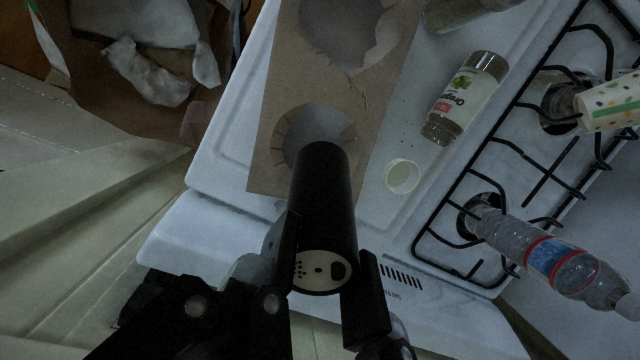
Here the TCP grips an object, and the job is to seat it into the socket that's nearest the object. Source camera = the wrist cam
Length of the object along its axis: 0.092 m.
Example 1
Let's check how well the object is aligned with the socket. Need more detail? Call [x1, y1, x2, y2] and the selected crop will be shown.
[190, 50, 450, 310]
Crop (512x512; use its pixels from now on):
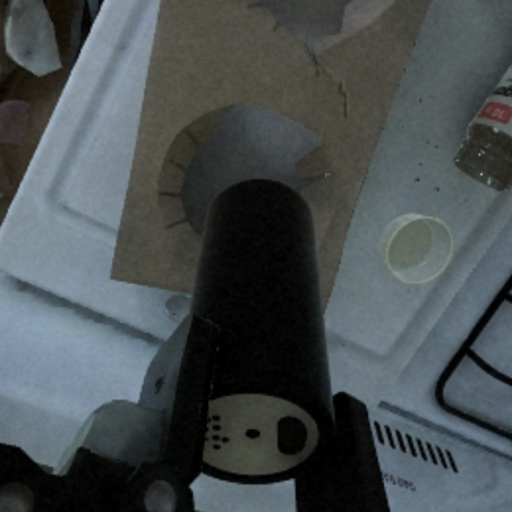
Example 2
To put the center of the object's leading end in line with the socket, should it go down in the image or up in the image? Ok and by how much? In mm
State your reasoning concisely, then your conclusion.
Leading end at [259, 226], socket at [250, 197]
Gap along the axis ≈ 39.8 mm
Pushed straight in, it lands at [245, 204]
Its miss has a component of 6.2 px down in the image
Scale that way ≈ 2.16 px/mm
Offset = 6.2 / 2.16 = 2.9 mm
So: Up, 2.9 mm
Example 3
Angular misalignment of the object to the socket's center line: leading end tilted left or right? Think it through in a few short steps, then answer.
Leading end at [259, 226]
50 mm back along its center line: [256, 314]
If it were straight, that would be at [288, 272]
The difference has a component of 30.2 px left
At about 3.44 px/mm, that's 30.2 / 3.44 = 8.8 mm
Its back end leans asin(8.8 / 50) = 10° that way, so its leading end points right
So: Right
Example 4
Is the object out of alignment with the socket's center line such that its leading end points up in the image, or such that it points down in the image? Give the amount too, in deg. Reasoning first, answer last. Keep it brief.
Leading end at [259, 226]
50 mm back along its center line: [256, 314]
If it were straight, that would be at [288, 272]
The difference has a component of 42.9 px down in the image
At about 3.22 px/mm, that's 42.9 / 3.22 = 13.3 mm
Its back end leans asin(13.3 / 50) = 15° that way, so its leading end points up in the image
So: Up, 15°
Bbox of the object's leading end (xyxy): [206, 177, 313, 270]
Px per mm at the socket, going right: 2.2
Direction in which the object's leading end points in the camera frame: [0.03, -0.56, 0.83]
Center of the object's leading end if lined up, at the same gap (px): [265, 219]
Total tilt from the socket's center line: 19°
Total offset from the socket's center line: 3.5 mm
